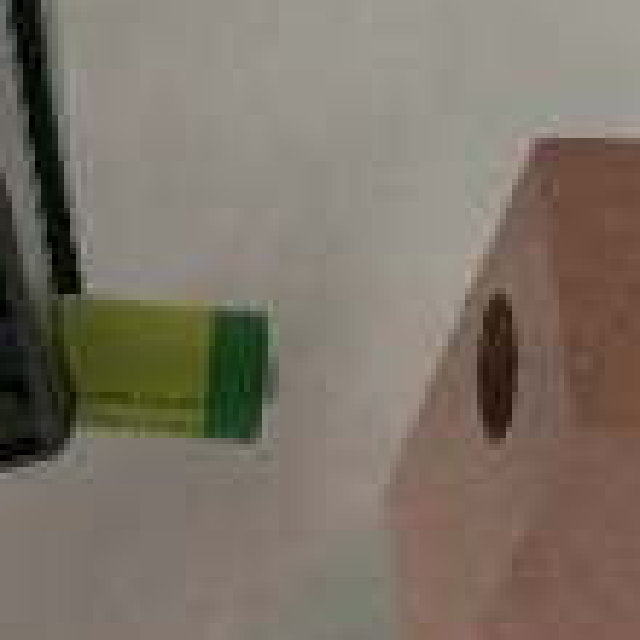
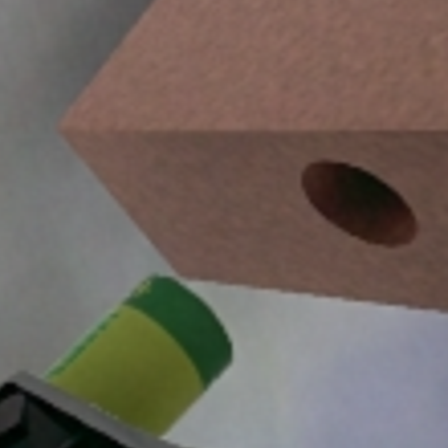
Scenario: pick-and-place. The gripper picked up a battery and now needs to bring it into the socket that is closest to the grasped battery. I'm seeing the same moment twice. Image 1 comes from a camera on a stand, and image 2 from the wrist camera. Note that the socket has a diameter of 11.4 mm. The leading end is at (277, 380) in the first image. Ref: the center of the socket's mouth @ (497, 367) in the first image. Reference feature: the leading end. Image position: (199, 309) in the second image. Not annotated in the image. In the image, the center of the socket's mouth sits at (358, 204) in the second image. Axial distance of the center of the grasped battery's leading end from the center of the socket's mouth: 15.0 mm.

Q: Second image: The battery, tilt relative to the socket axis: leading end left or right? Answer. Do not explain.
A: Right
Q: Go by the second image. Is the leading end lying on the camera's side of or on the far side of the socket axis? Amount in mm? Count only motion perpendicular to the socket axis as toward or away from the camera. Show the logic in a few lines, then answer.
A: The second image: leading end at (199, 309), socket at (358, 204)
The first image: leading end at (277, 380), socket at (497, 367)
Let g be the gap along the axis, d the offset away from the second image's camera, and s the offset to the right in the second image
s ≈ -7.0 mm
In the second image it looks 14.6 mm out along the axis: 0.87 g + 0.49 d + 0.02 s = 14.6
In the first image it looks 1.2 mm across the axis (down is positive): 0.95 d + 0.3 s = 1.2
Solving: g = 15.0 mm, d = 3.5 mm
Final answer: Far side, 3.5 mm
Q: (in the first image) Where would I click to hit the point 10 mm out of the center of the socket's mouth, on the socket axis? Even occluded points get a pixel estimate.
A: (366, 365)
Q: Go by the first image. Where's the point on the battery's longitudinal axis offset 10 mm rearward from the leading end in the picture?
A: (145, 368)
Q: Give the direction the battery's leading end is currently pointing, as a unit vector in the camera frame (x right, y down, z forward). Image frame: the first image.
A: [1.00, 0.09, -0.01]
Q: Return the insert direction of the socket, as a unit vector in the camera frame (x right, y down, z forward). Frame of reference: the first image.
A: [0.99, 0.01, 0.17]
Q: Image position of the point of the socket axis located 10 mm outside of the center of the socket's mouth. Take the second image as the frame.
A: (306, 293)
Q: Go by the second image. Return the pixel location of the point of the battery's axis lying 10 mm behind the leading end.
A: (118, 390)
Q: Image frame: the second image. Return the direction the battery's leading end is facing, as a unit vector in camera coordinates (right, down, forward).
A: [0.67, -0.57, 0.48]
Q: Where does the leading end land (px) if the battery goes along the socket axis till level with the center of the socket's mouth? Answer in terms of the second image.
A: (281, 179)
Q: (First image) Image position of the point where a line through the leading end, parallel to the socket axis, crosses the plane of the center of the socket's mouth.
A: (470, 383)
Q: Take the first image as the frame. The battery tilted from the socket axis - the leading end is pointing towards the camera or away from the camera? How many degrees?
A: Towards, 11 degrees
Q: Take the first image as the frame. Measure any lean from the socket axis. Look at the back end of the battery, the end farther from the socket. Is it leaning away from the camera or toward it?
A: Away
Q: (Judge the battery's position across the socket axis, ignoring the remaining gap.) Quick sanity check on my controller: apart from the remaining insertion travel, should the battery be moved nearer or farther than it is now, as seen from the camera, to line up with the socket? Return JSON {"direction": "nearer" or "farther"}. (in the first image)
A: {"direction": "nearer"}
